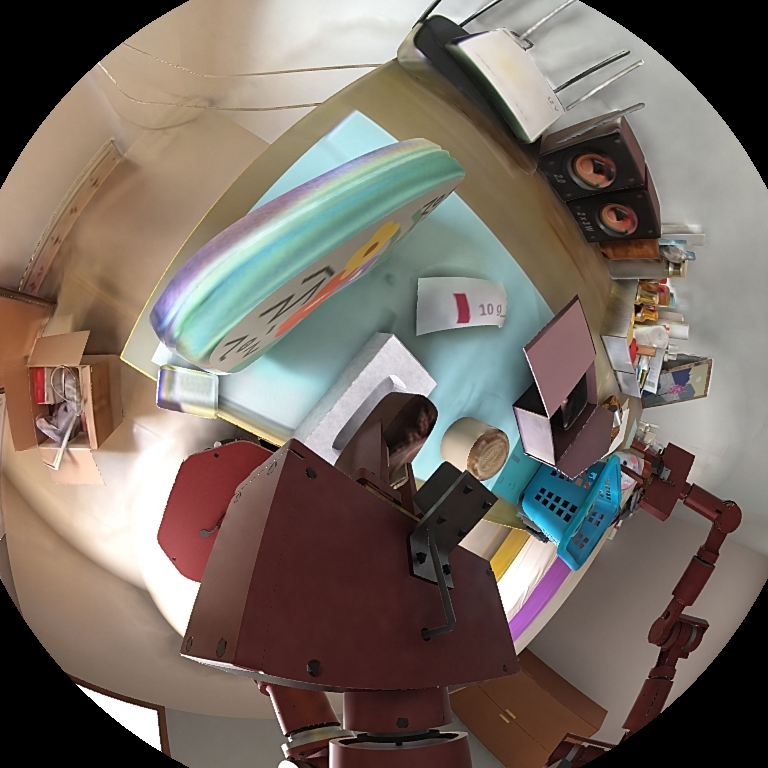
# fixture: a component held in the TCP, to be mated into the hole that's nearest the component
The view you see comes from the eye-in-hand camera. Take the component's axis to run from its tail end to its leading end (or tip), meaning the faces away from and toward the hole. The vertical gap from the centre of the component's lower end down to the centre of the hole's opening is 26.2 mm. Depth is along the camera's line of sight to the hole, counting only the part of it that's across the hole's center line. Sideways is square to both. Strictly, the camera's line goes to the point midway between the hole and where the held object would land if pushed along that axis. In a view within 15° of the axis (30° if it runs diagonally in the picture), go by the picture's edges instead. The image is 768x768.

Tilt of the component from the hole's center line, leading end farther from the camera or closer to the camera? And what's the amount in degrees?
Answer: 8° farther

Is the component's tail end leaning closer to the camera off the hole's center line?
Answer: Yes

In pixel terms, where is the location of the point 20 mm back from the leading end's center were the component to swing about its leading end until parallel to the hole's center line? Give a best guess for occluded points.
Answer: [384, 450]

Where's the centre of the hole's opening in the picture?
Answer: [370, 418]

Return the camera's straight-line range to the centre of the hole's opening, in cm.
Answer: 24.1 cm

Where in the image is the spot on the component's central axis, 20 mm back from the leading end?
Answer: [383, 446]

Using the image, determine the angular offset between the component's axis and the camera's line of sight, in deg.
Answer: 26

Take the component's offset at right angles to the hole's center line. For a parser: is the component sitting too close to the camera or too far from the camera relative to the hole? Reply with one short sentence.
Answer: It is too close to the camera.

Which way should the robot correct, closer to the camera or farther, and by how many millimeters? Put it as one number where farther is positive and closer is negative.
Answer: +2.7 mm

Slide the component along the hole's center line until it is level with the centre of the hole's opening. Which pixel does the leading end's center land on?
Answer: [358, 428]

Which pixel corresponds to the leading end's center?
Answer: [372, 440]

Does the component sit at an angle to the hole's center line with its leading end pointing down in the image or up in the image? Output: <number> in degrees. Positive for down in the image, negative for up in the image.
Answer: 7

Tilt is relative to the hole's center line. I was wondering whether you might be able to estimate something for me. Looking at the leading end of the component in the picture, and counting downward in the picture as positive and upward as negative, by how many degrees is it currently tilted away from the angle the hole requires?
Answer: +7°
